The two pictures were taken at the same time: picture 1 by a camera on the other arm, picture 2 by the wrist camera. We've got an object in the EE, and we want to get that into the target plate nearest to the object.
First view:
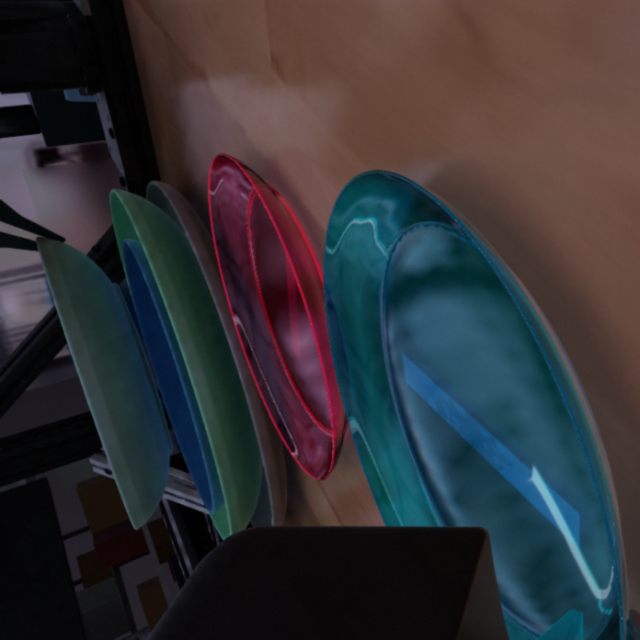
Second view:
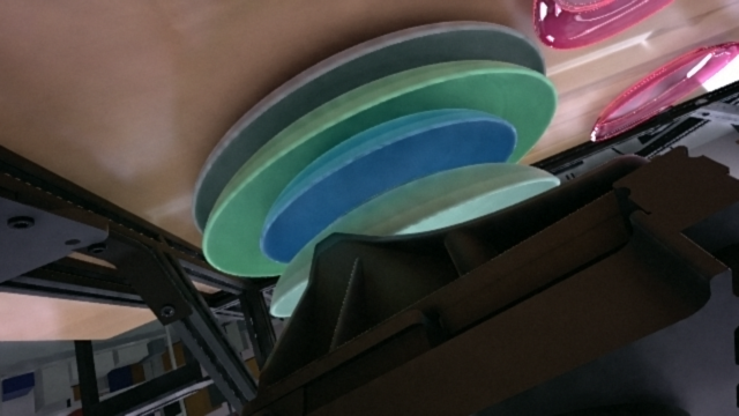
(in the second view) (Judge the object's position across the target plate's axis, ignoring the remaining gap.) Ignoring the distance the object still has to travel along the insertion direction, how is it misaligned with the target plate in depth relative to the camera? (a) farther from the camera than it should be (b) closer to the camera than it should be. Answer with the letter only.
b

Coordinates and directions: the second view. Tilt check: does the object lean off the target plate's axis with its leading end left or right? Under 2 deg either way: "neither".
neither

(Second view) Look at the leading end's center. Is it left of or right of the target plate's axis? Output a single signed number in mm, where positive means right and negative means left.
-0.5

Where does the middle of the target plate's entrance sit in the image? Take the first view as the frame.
(167, 377)

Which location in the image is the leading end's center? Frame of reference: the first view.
(146, 367)

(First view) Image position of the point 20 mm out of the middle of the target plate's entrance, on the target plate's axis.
(134, 387)

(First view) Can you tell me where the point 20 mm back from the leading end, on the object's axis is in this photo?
(112, 377)

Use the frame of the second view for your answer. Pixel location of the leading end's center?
(395, 214)

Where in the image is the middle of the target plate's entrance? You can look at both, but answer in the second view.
(392, 207)

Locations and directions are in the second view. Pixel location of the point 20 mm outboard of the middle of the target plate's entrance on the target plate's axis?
(403, 230)

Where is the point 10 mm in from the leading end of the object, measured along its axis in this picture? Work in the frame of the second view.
(401, 227)

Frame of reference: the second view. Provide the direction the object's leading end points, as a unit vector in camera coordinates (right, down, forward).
[-0.39, -0.87, 0.31]

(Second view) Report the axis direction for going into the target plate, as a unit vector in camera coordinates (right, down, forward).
[-0.39, -0.86, 0.32]

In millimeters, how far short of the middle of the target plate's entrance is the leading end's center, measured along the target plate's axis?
9.8 mm

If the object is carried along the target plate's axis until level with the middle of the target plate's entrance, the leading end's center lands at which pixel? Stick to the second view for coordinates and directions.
(389, 202)

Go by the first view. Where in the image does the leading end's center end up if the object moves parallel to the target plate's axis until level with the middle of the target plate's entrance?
(163, 362)

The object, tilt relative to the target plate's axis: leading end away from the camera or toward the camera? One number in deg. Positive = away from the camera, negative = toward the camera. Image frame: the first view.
-0.5

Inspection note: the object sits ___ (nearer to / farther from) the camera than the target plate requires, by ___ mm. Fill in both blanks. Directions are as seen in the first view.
Nearer to, 5.4 mm

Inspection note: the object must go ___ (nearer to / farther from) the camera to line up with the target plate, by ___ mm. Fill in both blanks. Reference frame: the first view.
Farther from, 5.4 mm
